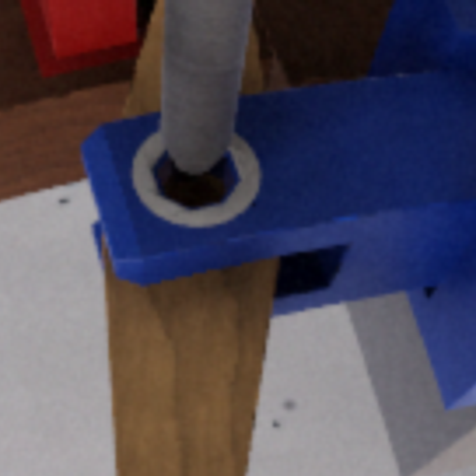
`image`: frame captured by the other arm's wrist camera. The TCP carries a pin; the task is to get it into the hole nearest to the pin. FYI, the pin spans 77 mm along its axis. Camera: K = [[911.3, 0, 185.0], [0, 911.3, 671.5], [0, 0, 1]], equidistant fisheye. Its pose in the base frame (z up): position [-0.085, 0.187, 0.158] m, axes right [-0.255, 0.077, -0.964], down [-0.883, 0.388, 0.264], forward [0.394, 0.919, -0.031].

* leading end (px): [194, 160]
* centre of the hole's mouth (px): [196, 172]
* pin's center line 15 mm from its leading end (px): [201, 78]
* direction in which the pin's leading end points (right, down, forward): [-0.04, 0.07, 1.00]
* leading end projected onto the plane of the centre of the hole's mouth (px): [193, 167]
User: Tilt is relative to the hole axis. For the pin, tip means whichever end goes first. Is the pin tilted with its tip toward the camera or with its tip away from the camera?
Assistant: It's tilted 4.1° with its tip toward the camera.
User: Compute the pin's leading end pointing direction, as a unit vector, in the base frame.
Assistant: [0.34, 0.94, 0.03]
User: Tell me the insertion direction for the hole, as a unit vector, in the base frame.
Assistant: [0.41, 0.91, 0.01]
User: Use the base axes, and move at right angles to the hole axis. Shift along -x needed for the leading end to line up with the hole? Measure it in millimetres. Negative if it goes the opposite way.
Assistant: 1
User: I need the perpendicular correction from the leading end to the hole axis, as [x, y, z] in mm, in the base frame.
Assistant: [-0.7, 0.3, -0.1]
